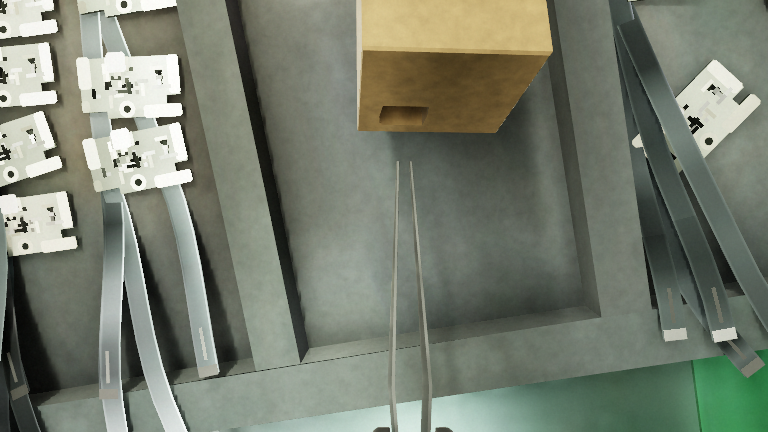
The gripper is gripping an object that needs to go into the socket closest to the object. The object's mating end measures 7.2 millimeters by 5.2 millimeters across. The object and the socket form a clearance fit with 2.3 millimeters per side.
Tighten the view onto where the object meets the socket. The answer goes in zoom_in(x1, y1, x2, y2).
zoom_in(260, 60, 530, 330)
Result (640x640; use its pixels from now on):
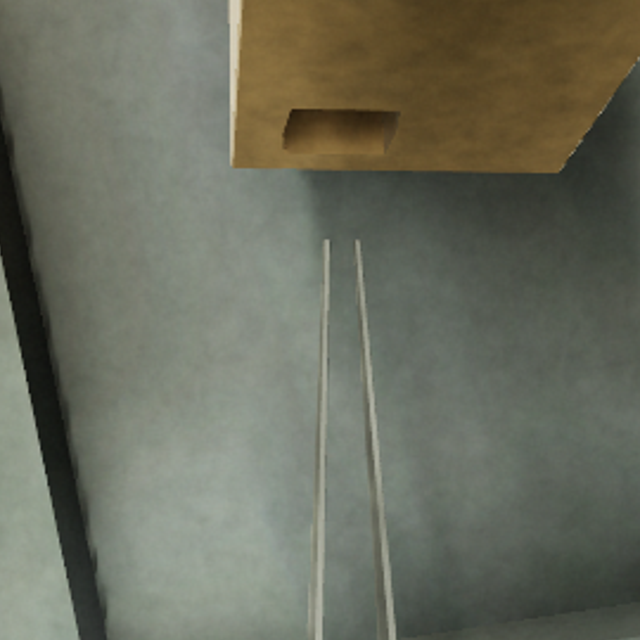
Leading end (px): x=341, y=240
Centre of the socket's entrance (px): x=339, y=132
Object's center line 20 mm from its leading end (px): x=345, y=442
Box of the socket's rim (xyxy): [280, 108, 403, 155]
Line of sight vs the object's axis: 75 degrees
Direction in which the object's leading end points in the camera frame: [-0.01, -0.99, 0.15]
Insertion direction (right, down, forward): [-0.02, -0.96, 0.27]
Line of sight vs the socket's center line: 63 degrees
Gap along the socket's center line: 12.6 mm
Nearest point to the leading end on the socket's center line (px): x=343, y=246
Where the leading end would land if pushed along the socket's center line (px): x=337, y=125
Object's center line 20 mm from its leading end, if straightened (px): x=348, y=438
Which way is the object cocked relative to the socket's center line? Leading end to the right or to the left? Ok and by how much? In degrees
1 degree right
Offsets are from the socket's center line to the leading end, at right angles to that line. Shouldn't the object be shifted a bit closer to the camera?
No
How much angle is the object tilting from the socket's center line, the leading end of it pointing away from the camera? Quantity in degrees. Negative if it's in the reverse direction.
-7
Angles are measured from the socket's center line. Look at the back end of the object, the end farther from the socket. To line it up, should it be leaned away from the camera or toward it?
Toward it
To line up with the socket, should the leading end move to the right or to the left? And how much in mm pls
0.2 mm right
